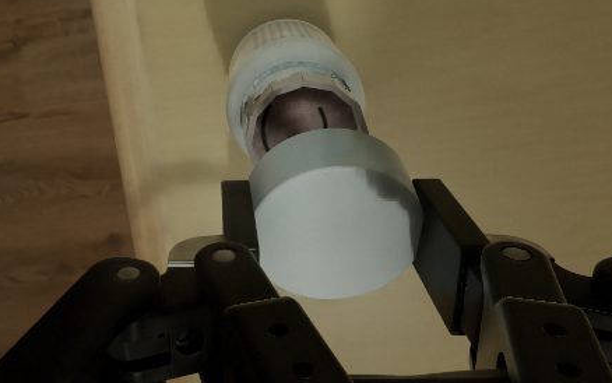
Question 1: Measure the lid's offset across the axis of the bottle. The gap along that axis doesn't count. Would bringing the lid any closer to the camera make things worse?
No
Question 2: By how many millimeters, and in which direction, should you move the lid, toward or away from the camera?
7 mm toward the camera
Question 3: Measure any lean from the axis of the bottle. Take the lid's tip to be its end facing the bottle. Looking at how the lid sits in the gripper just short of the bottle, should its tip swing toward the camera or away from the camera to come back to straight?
Its tip should swing 14.5° away from the camera.
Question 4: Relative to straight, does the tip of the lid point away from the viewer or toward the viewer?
toward
